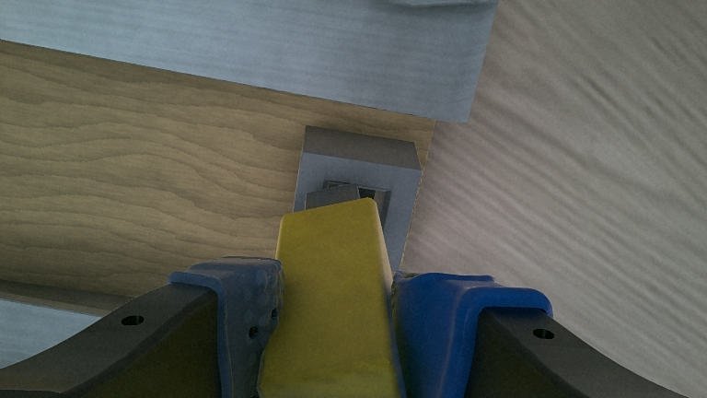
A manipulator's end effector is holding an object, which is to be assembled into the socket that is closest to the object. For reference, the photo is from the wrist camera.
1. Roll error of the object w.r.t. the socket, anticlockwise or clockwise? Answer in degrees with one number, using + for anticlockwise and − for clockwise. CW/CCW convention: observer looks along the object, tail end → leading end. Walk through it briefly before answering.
Across its leading end, its midline runs from x=314, y=210 to x=359, y=201
Matched to the socket, that would run from x=313, y=202 to x=359, y=208
So it's rolled about 22° anticlockwise
So: 22
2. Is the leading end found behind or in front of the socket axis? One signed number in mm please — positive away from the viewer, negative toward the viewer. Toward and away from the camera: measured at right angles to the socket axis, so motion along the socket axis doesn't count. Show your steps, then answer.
Leading end at x=336, y=205, socket at x=352, y=215
Gap along the axis ≈ 0.6 mm
Pushed straight in, it lands at x=336, y=204
Its miss has a component of 11.0 px toward the viewer
Scale that way ≈ 3.8 px/mm
Offset = 11.0 / 3.8 = 2.9 mm
So: -2.9
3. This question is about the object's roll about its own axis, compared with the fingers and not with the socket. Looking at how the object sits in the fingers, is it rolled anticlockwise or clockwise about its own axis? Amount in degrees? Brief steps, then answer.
Across its leading end, its midline runs from x=314, y=210 to x=359, y=201
Square in the fingers, that would run from x=313, y=204 to x=359, y=206
So it's rolled about 14° anticlockwise
So: Anticlockwise, 14°
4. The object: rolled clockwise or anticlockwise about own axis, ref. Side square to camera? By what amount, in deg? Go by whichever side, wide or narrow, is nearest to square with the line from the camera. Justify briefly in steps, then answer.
Across its leading end, its midline runs from x=314, y=210 to x=359, y=201
Square to the camera, that would run from x=313, y=205 to x=359, y=205
So it's rolled about 12° anticlockwise
So: Anticlockwise, 12°
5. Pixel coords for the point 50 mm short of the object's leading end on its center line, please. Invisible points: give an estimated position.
x=337, y=334
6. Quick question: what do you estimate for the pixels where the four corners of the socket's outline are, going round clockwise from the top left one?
x=325, y=181, x=389, y=191, x=377, y=247, x=316, y=238
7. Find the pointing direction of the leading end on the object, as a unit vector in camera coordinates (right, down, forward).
[-0.03, -0.43, 0.90]
